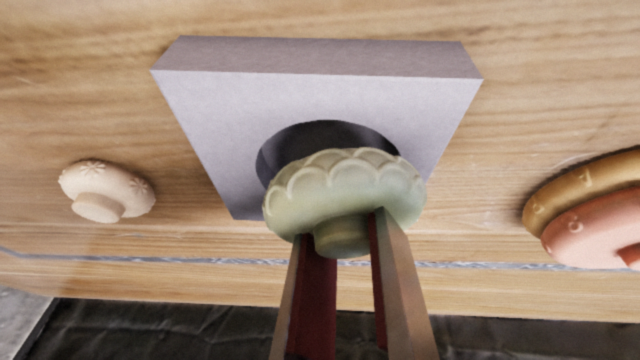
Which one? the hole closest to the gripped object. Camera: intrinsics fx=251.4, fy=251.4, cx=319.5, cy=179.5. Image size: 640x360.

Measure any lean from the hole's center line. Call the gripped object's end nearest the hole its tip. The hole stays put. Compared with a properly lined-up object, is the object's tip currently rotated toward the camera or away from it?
The tip is rotated 4.3° toward the camera.
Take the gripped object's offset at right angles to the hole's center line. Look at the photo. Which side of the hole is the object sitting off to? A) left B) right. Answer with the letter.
B
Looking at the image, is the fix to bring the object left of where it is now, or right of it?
The fix is to bring it left.
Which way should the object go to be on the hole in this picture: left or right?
left
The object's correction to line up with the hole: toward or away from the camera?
Away
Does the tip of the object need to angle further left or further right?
Further right
